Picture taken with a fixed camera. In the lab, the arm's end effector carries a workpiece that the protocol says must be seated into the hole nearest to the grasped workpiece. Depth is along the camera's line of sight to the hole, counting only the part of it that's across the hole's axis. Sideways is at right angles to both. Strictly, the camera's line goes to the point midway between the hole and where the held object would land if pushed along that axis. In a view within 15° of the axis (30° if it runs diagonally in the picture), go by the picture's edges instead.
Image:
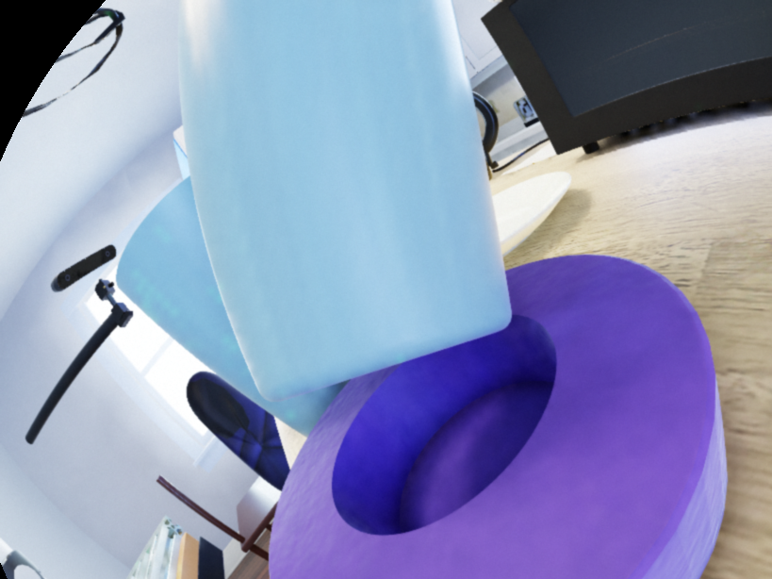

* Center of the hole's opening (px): [428, 407]
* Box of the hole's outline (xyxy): [332, 314, 556, 535]
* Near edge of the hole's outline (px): [497, 477]
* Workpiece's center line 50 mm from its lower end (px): [335, 154]
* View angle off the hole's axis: 61°
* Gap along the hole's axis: 14 mm
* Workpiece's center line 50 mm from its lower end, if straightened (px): [229, 173]
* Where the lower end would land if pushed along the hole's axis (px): [429, 407]
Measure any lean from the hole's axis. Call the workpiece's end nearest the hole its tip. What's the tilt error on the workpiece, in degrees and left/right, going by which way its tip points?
25° left
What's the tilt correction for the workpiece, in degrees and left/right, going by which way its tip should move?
25° right
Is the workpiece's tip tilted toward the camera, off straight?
Yes.
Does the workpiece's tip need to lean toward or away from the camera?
It needs to lean away from the camera.
